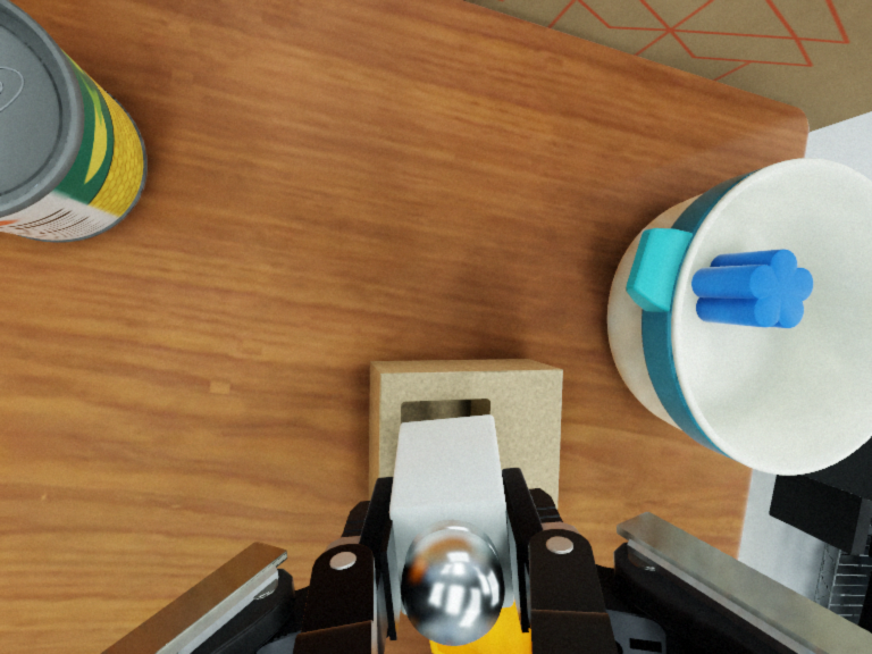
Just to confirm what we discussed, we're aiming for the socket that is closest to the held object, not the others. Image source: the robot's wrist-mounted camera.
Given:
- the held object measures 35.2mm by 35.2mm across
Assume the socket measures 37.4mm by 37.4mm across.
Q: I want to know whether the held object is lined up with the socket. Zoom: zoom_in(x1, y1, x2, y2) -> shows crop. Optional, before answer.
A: zoom_in(320, 280, 660, 620)
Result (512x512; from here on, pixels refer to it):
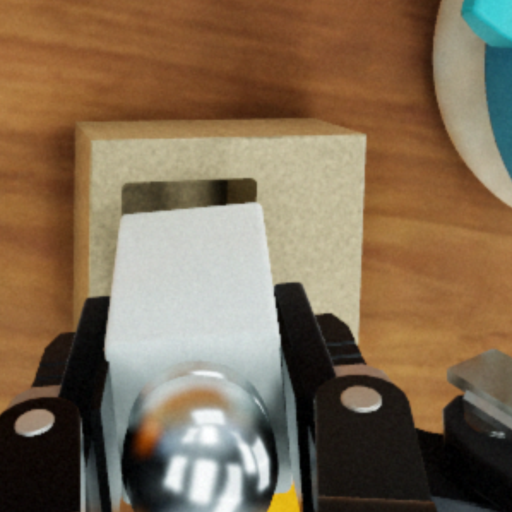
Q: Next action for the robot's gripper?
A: Tilt the held object's rear end 15.9 degrees right and 2.2 degrees up in the image, pivoting on its leading end. Turn it 7.3 degrees clockwise, as seen from its rear end. Shift the held object 1.5 mm right and 2.6 mm up in the image. Then guide it straight in.
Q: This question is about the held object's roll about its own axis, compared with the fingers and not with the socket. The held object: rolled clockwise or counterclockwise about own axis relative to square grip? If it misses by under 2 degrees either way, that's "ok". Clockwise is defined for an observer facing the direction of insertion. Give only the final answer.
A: ok
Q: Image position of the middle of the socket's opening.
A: x=189, y=249
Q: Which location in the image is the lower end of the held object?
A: x=197, y=275
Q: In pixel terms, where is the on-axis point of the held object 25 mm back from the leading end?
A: x=197, y=320
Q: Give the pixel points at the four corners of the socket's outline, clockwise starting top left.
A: x=121, y=182, x=257, y=177, x=253, y=311, x=119, y=323
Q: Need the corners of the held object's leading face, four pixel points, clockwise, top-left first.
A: x=119, y=213, x=261, y=200, x=273, y=335, x=135, y=347
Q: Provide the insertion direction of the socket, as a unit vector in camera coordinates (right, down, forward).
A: [-0.25, -0.07, 0.97]
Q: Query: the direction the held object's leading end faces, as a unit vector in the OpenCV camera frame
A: [0.03, -0.11, 0.99]
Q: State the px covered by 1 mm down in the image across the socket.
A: 3.7
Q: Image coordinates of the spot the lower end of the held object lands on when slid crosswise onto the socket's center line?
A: x=202, y=264
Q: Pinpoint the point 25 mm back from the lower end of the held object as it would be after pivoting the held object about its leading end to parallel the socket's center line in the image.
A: x=229, y=315
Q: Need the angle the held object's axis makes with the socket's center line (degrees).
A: 16.0
